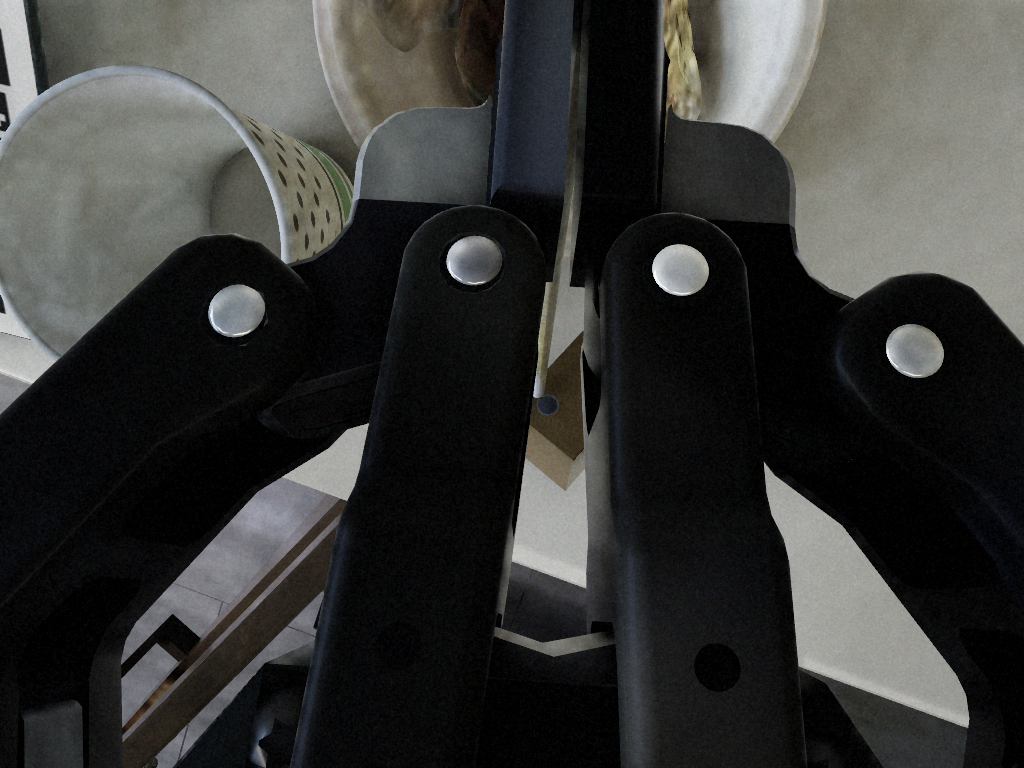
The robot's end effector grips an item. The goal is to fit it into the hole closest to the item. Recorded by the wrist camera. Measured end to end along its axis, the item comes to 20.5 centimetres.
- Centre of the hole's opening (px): (547, 404)
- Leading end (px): (537, 391)
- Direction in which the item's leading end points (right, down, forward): [0.00, 0.27, 0.96]
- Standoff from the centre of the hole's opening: 2.2 mm
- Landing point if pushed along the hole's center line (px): (537, 394)
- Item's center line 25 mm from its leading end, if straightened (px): (540, 361)
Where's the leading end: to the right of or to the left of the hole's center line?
Left
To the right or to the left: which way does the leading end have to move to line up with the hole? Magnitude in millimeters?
3.8 mm right
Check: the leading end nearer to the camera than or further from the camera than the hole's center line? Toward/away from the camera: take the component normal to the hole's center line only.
Further
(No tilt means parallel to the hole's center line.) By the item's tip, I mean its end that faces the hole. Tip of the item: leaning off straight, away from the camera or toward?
Away
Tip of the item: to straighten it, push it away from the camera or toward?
Toward
